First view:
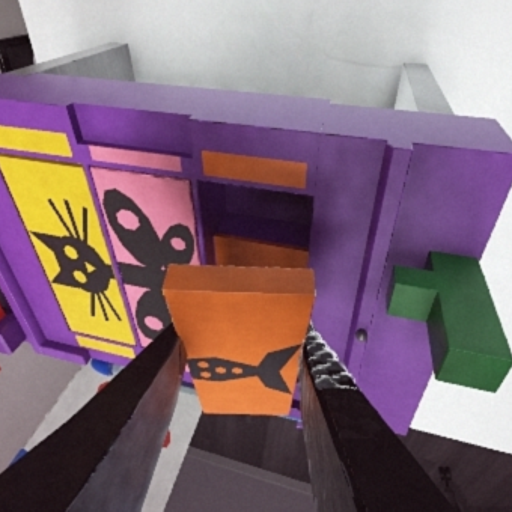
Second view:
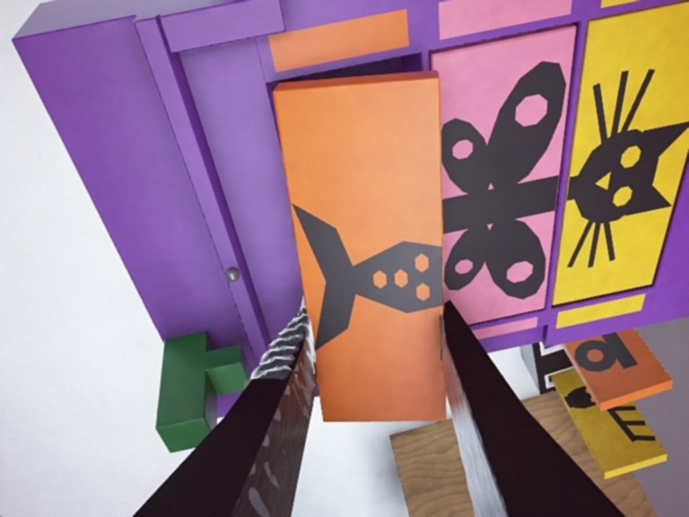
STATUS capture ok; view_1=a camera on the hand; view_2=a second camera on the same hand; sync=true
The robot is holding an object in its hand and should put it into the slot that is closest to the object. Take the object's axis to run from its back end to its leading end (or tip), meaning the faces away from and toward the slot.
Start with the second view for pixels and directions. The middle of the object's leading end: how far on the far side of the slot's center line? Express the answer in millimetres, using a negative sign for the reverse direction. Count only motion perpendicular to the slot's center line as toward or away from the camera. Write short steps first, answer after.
The second view: leading end at (372, 265), slot at (367, 232)
The first view: leading end at (245, 347), slot at (255, 299)
Let g be the gap along the axis, d the offset away from the second view's camera, and s the offset to the right in the second view
s ≈ -1.1 mm
In the second view it looks 8.1 mm out along the axis: 0.62 g + 0.78 d = 8.1
In the first view it looks 15.0 mm out along the axis: 0.78 g - 0.59 d + 0.22 s = 15.0
Solving: g = 17.1 mm, d = -3.2 mm
So: -3.2
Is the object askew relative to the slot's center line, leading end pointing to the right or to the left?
right
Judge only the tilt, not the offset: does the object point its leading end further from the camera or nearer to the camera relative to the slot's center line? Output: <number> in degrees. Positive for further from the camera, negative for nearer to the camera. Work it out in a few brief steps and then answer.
Leading end at (372, 265)
10 mm back along its center line: (371, 286)
If it were straight, that would be at (381, 292)
The difference has a component of 7.0 px nearer to the camera
At about 3.08 px/mm, that's 7.0 / 3.08 = 2.3 mm
Its back end leans asin(2.3 / 10) = 13° that way, so its leading end points further from the camera
So: +13
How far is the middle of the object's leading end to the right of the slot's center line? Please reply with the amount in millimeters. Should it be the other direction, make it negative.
-1.1
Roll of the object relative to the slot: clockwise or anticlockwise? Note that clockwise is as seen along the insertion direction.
clockwise
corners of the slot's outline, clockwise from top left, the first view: (195, 179), (315, 196), (298, 385), (216, 366)
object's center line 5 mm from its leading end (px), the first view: (244, 364)
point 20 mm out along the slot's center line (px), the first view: (237, 348)
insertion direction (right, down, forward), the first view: [0.22, -0.51, 0.83]
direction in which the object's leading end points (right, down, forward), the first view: [0.01, -0.69, 0.73]
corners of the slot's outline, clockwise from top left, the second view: (264, 82), (422, 51), (436, 334), (329, 357)
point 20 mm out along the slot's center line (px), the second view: (382, 280)
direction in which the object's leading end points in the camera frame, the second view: [0.08, -0.49, 0.87]
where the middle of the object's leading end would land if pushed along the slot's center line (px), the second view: (360, 224)
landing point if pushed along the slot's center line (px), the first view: (259, 306)
